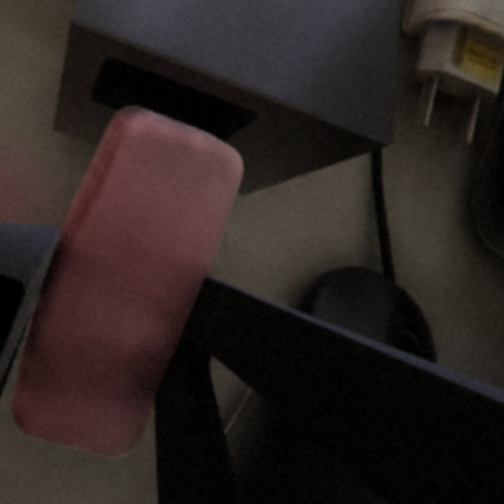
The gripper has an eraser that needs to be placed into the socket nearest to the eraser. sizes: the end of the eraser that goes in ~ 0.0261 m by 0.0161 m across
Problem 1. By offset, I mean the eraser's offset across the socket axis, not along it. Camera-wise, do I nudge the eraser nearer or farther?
farther
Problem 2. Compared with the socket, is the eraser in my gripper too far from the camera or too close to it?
It's too close to the camera.
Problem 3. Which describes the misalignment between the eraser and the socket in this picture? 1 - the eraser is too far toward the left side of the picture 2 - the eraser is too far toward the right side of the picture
2
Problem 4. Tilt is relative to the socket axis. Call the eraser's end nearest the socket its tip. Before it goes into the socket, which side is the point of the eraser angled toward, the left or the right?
It's angled toward the right.
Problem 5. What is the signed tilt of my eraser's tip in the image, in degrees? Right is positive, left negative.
6°
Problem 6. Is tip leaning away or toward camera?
toward
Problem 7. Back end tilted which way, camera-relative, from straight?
Away from the camera.
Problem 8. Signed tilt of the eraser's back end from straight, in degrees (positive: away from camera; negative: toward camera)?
+29°
